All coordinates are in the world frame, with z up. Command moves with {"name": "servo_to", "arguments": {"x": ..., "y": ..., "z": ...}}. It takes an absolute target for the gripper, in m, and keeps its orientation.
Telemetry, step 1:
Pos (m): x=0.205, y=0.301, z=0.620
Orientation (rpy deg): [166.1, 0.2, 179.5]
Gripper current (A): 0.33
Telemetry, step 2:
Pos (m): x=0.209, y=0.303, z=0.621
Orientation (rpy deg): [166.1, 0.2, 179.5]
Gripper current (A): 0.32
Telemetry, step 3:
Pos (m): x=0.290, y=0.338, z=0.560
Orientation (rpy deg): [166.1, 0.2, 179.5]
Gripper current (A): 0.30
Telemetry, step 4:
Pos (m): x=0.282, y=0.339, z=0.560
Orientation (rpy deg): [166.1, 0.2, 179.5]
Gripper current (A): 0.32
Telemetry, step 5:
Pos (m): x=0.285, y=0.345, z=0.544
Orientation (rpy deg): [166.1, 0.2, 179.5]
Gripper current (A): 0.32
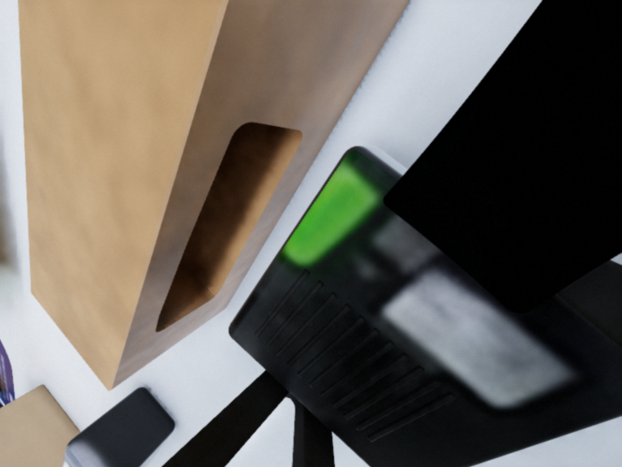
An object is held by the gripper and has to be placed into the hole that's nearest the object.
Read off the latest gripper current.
0.32 A
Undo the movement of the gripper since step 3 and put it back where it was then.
{"name": "servo_to", "arguments": {"x": 0.290, "y": 0.338, "z": 0.560}}
